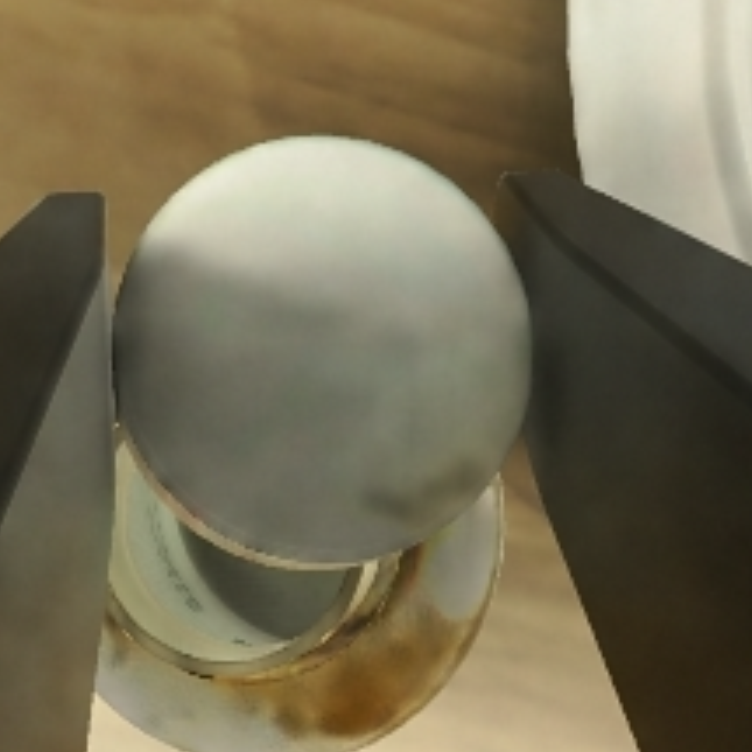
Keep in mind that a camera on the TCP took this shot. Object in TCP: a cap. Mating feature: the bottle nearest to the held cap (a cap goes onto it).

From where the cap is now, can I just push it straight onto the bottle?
Not yet. Swing the cap's back end 10° to the left and 3° toward the bottom of the picture, pivoting on its leading end. Move the cap 7.7 mm to the left and 11.5 mm toward the bottom of the picture. Then push it straight on.
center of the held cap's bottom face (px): (308, 359)
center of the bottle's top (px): (223, 524)
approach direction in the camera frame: [0.18, 0.23, 0.96]
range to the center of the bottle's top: 12.6 cm
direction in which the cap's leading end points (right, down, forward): [0.00, 0.28, 0.96]
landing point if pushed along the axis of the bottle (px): (323, 366)
